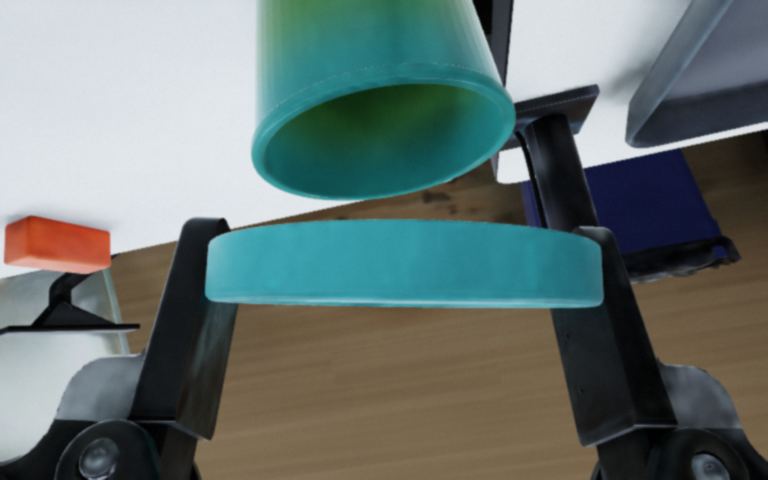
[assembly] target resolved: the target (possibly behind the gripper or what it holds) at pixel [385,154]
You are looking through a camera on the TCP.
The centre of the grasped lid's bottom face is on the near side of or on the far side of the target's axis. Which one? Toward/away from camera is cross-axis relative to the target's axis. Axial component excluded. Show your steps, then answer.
Leading end at (401, 254), target at (385, 154)
Gap along the axis ≈ 30.8 mm
Pushed straight on, it lands at (378, 116)
Its miss has a component of 38.9 px to the near side
Scale that way ≈ 1.94 px/mm
Offset = 38.9 / 1.94 = 20.1 mm
So: Near side

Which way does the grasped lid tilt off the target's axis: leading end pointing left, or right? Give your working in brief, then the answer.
Leading end at (401, 254)
10 mm back along its center line: (400, 304)
If it were straight, that would be at (409, 303)
The difference has a component of 9.1 px left
At about 5.13 px/mm, that's 9.1 / 5.13 = 1.8 mm
Its back end leans asin(1.8 / 10) = 10° that way, so its leading end points right
So: Right

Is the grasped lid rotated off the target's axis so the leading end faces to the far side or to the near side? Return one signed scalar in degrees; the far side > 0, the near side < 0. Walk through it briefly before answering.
If it were straight, the grasped lid would be seen about 78° from end-on
It's seen about 83° from end-on
Its back end leans 83 - 78 = 5° to the far side, so its leading end points to the near side
So: -5

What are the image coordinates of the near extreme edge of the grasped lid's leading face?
(390, 218)

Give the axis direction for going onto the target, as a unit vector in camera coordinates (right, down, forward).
[-0.16, -0.96, 0.25]

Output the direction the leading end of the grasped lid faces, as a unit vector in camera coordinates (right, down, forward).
[0.02, -0.99, 0.15]
